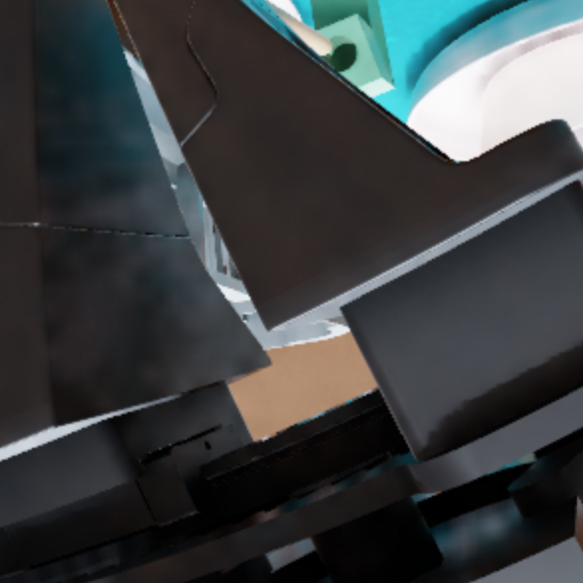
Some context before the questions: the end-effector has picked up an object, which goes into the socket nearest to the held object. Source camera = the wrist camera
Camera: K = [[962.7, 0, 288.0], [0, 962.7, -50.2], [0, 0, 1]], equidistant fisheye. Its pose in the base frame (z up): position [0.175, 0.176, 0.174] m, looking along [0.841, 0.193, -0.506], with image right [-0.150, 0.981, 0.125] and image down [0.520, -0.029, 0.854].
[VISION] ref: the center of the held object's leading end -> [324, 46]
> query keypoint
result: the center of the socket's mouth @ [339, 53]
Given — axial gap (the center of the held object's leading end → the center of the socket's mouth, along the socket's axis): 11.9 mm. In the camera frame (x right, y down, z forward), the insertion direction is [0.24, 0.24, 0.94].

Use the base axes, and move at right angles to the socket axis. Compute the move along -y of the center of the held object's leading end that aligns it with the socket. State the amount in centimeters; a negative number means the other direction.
-0.2
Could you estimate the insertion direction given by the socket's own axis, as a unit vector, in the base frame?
[0.88, 0.41, -0.24]
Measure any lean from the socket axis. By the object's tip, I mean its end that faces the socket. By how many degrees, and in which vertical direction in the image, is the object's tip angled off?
2° up
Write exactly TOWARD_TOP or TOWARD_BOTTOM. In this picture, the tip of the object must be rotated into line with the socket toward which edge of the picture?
TOWARD_BOTTOM
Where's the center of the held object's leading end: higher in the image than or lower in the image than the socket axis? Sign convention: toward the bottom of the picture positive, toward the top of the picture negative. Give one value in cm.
0.0
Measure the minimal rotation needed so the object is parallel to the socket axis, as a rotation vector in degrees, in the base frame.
[1, -2, -1]
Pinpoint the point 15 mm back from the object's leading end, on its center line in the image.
[312, 40]
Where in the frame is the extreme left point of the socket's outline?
[320, 54]
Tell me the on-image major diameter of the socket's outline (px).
37
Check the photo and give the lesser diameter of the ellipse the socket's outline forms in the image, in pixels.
36
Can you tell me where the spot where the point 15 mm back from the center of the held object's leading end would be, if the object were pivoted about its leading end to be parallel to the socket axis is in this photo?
[312, 38]
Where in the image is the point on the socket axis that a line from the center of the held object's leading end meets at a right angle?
[330, 47]
